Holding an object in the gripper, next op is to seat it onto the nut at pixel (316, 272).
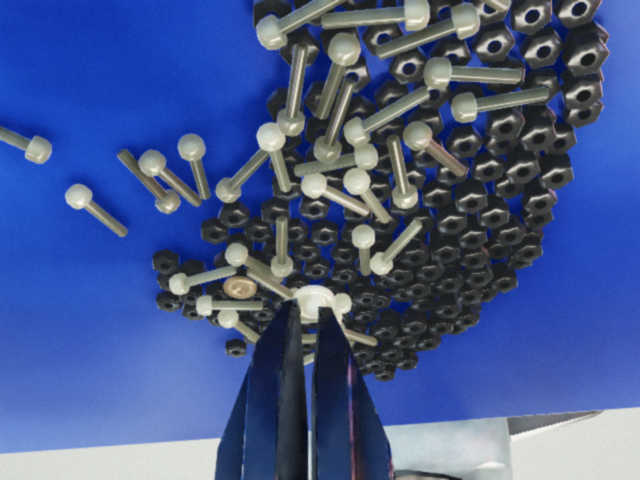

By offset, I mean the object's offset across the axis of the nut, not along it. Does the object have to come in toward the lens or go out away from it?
out
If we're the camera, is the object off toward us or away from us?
toward us
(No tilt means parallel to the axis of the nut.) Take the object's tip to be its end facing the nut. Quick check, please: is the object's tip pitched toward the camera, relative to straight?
No
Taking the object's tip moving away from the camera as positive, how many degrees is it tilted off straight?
8°
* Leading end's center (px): (314, 300)
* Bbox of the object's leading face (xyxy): [293, 285, 335, 314]
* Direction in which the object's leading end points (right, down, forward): [0.03, -0.64, 0.77]
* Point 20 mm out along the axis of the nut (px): (316, 329)
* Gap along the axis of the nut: 14 mm
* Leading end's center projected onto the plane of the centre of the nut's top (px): (314, 260)
